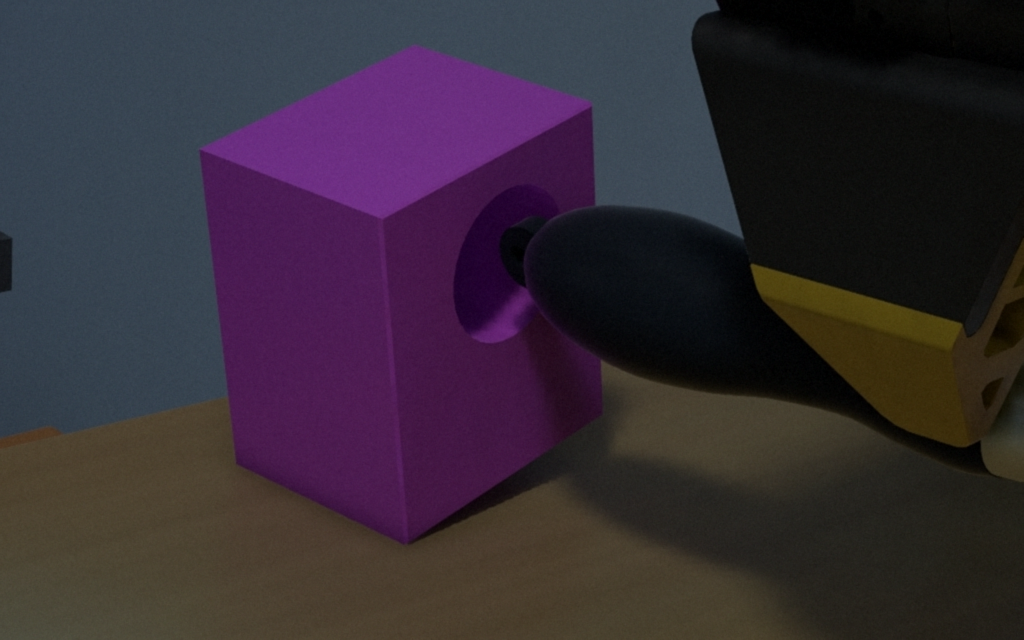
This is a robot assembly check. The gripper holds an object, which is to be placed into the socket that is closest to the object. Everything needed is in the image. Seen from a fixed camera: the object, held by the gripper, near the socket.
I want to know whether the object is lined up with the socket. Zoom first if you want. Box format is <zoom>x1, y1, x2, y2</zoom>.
<zoom>330, 90, 850, 610</zoom>
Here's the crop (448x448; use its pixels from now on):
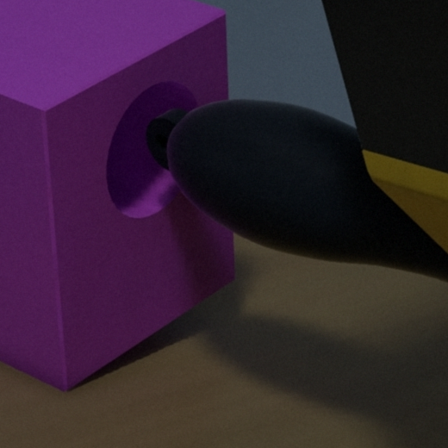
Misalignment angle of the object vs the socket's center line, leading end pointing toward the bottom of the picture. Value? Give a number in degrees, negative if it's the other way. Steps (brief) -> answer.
Leading end at (154, 133)
50 mm back along its center line: (348, 198)
If it were straight, that would be at (350, 206)
The difference has a component of 7.2 px toward the top of the picture
At about 5.25 px/mm, that's 7.2 / 5.25 = 1.4 mm
Its back end leans asin(1.4 / 50) = 2° that way, so its leading end points toward the bottom of the picture
Final answer: 2
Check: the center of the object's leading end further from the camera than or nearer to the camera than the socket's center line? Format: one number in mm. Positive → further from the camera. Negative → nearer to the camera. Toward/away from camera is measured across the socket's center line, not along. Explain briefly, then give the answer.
Leading end at (154, 133), socket at (154, 149)
Gap along the axis ≈ 0.7 mm
Pushed straight in, it lands at (151, 132)
Its miss has a component of 9.0 px nearer to the camera
Scale that way ≈ 2.93 px/mm
Offset = 9.0 / 2.93 = 3.1 mm
Final answer: -3.1
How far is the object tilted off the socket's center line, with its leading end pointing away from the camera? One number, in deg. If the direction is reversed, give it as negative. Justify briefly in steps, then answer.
Leading end at (154, 133)
50 mm back along its center line: (348, 198)
If it were straight, that would be at (350, 206)
The difference has a component of 4.9 px nearer to the camera
At about 2.77 px/mm, that's 4.9 / 2.77 = 1.8 mm
Its back end leans asin(1.8 / 50) = 2° that way, so its leading end points further from the camera
Final answer: 2
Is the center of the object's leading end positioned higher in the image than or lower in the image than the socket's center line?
higher
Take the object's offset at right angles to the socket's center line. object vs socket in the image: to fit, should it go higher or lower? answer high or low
low
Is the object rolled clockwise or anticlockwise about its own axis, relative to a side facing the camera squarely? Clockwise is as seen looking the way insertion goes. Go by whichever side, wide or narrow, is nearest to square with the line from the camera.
anticlockwise
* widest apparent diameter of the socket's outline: 142 px
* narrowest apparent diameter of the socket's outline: 85 px
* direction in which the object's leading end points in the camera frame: [-0.74, -0.26, 0.62]
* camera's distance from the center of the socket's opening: 46.2 cm
